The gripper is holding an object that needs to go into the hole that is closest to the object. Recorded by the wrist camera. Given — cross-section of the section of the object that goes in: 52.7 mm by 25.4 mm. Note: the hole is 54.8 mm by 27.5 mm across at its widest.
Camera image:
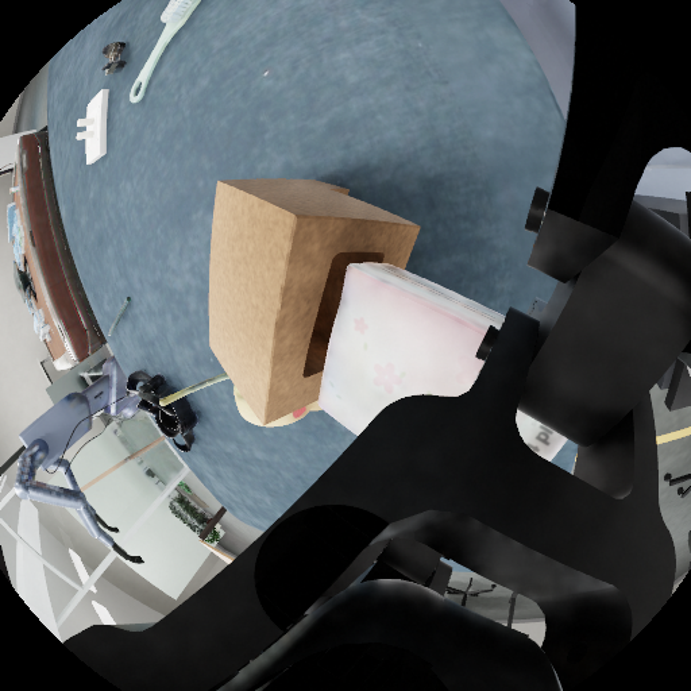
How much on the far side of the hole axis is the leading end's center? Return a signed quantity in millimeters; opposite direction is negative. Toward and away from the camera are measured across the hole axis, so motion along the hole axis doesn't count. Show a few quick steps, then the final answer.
Leading end at (348,333), hole at (341,318)
Gap along the axis ≈ 10.4 mm
Pushed straight in, it lands at (329,317)
Its miss has a component of 10.1 px closer to the camera
Scale that way ≈ 1.49 px/mm
Offset = 10.1 / 1.49 = 6.8 mm
So: -6.8
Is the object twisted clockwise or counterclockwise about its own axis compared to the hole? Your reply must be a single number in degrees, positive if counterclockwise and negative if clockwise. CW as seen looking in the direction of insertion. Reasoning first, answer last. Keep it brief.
Across its leading end, its midline runs from (333,391) to (367,260)
Matched to the hole, that would run from (335,389) to (364,260)
So it's rolled about 4° clockwise
So: -4
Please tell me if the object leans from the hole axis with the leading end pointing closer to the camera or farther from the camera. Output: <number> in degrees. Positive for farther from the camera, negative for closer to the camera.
-2
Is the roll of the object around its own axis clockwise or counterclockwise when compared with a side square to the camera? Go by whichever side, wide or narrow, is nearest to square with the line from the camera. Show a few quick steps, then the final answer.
Across its leading end, its midline runs from (333,391) to (367,260)
Square to the camera, that would run from (311,397) to (385,269)
So it's rolled about 30° counterclockwise
So: Counterclockwise
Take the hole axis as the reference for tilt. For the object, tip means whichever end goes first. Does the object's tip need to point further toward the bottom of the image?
No
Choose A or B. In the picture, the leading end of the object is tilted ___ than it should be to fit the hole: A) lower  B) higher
A
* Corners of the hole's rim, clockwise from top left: (332,252), (386,251), (347,360), (300,380)
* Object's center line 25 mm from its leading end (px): (410,369)
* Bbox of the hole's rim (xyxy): [300, 251, 386, 380]
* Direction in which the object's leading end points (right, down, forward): [-0.76, -0.46, 0.45]
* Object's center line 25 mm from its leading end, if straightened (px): (402,379)
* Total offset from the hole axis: 7.3 mm
